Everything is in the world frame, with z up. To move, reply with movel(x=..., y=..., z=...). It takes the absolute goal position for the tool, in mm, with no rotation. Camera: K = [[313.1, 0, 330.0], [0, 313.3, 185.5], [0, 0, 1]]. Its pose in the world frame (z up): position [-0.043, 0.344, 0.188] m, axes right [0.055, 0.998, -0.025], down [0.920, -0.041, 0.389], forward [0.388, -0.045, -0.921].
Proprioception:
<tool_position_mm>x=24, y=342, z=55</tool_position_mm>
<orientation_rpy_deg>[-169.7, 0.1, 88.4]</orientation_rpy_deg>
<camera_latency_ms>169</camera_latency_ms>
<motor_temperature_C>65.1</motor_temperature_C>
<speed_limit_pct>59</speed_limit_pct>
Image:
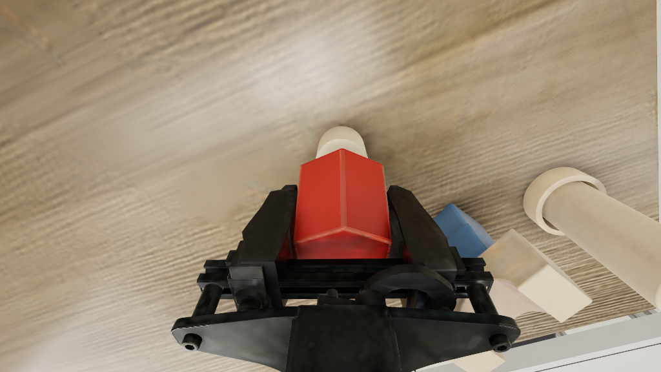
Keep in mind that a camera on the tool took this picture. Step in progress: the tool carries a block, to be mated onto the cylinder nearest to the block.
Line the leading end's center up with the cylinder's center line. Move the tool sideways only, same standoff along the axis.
movel(x=22, y=342, z=55)
